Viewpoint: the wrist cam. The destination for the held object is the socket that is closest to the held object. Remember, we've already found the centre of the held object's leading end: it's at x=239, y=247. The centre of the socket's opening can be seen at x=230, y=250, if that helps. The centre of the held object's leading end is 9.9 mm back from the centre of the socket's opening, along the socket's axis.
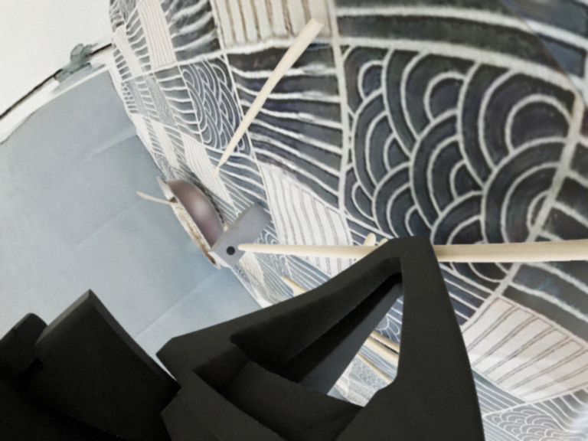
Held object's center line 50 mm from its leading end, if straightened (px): x=262, y=243
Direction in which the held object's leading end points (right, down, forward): [-0.61, 0.06, 0.79]
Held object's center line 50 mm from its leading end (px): x=280, y=249
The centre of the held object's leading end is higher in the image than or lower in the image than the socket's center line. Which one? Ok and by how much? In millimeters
Higher, 2.6 mm
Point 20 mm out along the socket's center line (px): x=236, y=250
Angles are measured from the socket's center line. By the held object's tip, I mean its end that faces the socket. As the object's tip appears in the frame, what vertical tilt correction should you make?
Tip tilted down
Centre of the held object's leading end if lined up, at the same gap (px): x=233, y=250
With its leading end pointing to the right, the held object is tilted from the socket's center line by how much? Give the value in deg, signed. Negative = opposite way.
-13
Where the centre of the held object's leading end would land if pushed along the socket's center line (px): x=236, y=247
